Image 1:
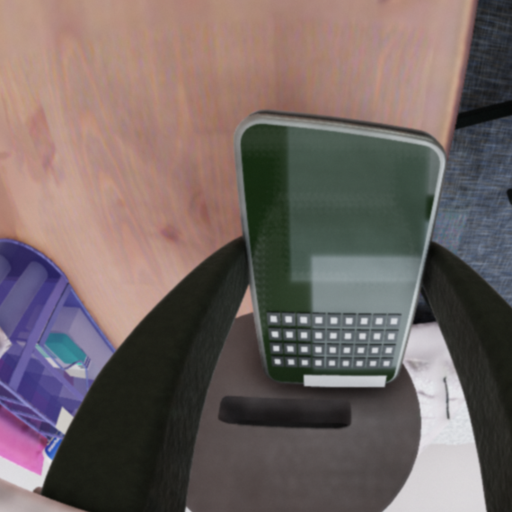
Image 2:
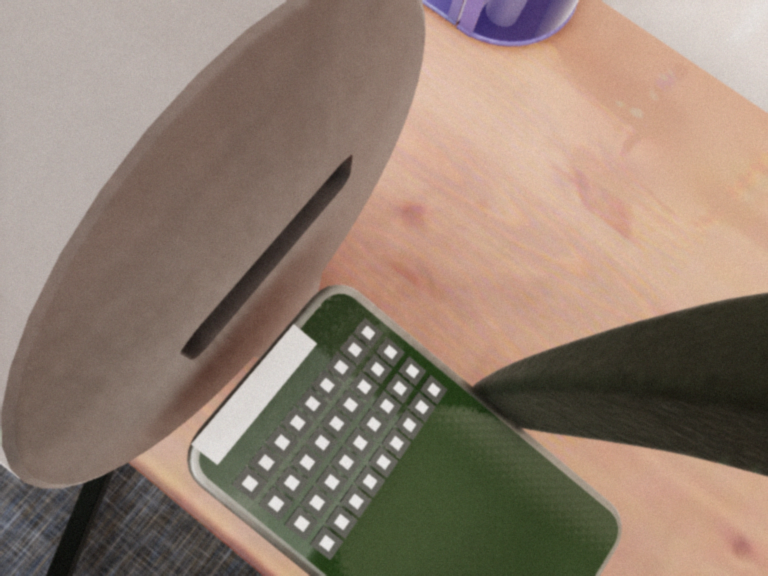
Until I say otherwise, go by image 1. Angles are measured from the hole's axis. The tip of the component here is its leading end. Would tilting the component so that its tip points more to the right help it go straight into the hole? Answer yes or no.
yes
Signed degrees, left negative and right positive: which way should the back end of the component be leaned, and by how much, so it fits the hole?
-4°
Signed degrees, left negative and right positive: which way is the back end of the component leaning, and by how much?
+4°
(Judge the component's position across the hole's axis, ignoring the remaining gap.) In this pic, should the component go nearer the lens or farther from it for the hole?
Nearer
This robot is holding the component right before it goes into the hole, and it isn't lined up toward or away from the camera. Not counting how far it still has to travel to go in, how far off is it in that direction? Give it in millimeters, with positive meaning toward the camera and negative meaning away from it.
-8.2 mm
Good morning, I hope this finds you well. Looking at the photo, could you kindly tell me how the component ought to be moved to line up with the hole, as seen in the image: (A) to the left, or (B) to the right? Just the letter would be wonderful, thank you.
A
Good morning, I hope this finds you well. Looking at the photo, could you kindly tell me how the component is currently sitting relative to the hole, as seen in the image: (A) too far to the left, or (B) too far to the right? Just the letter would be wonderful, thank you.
B
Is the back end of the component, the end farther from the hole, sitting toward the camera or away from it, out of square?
Away from it
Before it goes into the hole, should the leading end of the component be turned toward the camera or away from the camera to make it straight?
away
